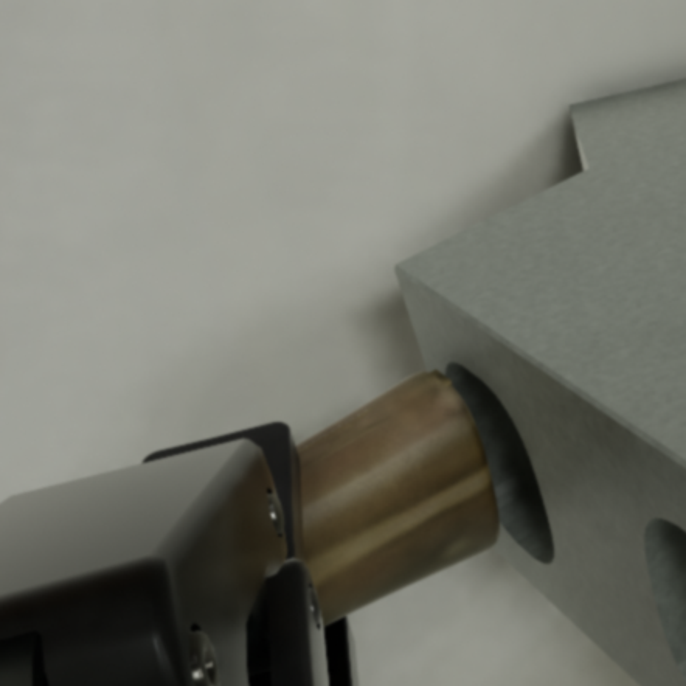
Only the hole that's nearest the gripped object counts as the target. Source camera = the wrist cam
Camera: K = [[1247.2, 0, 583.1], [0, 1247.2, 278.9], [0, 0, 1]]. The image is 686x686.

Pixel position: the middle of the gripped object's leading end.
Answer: [465, 456]

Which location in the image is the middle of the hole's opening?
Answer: [499, 465]

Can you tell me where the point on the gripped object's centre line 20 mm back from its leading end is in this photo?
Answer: [357, 512]

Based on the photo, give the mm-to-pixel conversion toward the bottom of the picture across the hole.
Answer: 6.1

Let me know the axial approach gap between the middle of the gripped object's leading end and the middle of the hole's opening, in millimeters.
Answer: 4.3 mm

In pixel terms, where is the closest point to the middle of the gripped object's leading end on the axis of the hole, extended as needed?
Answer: [477, 478]

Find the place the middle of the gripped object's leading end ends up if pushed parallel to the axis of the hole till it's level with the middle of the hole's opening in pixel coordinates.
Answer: [486, 443]

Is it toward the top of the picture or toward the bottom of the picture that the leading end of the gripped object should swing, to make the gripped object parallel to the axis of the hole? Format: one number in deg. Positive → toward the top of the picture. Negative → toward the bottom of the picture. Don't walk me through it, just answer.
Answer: 3

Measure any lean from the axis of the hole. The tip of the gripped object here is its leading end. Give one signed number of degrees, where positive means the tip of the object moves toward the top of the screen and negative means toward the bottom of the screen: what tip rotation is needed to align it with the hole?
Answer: 3

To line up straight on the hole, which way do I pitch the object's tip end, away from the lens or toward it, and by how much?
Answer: Toward the lens, 3°

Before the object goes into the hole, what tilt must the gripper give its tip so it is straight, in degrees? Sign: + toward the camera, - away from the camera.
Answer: +3°
